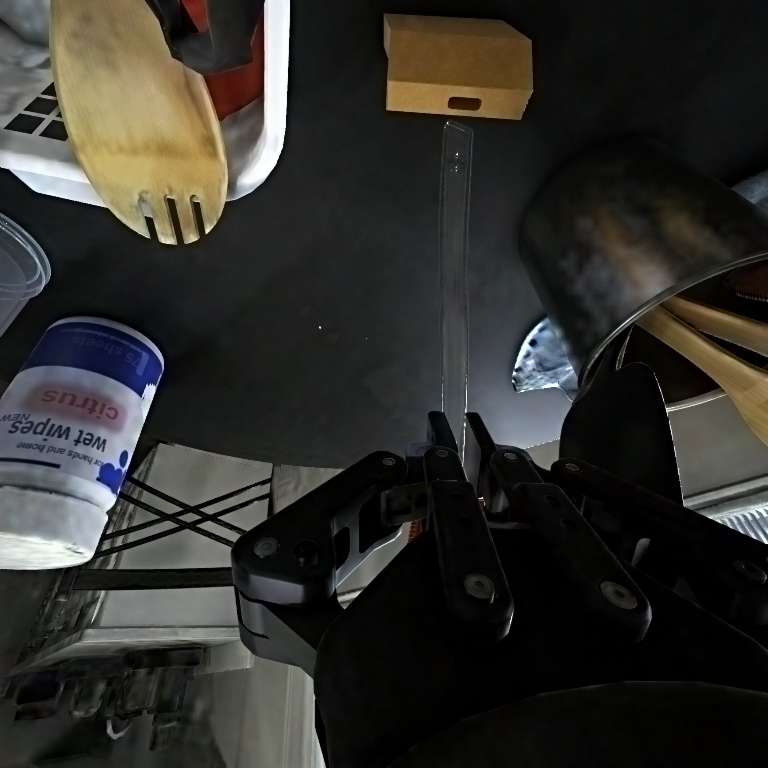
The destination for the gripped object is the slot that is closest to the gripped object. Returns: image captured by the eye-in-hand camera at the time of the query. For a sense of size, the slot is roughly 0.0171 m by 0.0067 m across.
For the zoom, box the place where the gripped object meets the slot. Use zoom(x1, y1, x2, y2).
zoom(390, 50, 570, 230)
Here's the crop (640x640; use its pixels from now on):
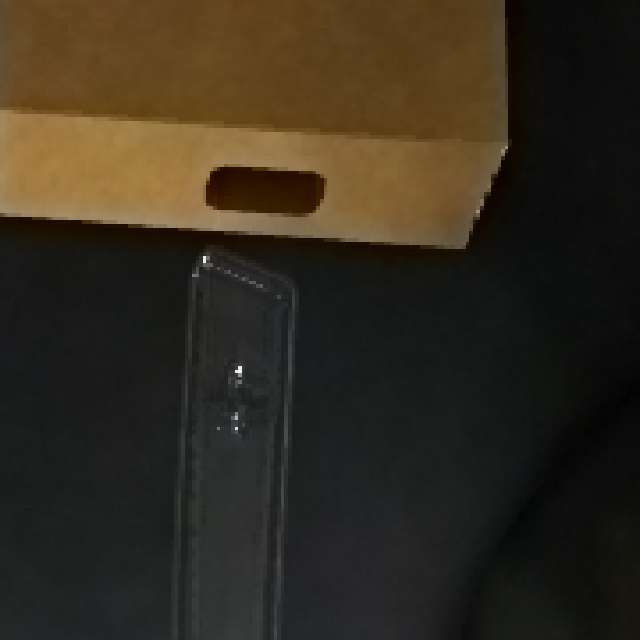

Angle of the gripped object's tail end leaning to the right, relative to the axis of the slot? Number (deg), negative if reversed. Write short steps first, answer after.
Leading end at (245, 269)
50 mm back along its center line: (231, 601)
If it were straight, that would be at (238, 581)
The difference has a component of 7.6 px to the left
At about 7.56 px/mm, that's 7.6 / 7.56 = 1.0 mm
Its tail end leans asin(1.0 / 50) = 1° that way, so its leading end points to the right
So: -1

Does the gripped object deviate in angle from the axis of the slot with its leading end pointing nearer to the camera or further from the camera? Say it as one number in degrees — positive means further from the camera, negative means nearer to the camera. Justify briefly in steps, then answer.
If it were straight, the gripped object would be seen about 43° from end-on
It's seen about 48° from end-on
Its tail end leans 48 - 43 = 5° further from the camera, so its leading end points nearer to the camera
So: -5

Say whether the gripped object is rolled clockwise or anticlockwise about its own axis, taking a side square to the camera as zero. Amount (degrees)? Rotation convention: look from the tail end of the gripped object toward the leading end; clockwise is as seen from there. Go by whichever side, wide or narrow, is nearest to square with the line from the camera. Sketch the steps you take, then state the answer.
Across its leading end, its midline runs from (198, 249) to (290, 289)
Square to the camera, that would run from (189, 274) to (301, 265)
So it's rolled about 32° clockwise
So: clockwise, 32 degrees

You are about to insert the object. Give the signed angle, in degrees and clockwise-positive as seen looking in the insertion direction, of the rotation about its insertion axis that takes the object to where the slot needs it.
-22°

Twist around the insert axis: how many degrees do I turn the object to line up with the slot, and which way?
22°, counterclockwise

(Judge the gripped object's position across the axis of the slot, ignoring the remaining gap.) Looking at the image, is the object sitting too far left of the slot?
Yes

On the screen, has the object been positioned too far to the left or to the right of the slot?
It has been positioned too far to the left.
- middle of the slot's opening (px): (264, 191)
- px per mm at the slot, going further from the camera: 6.6
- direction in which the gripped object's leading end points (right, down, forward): [0.06, -0.99, 0.12]
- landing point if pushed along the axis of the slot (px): (246, 195)
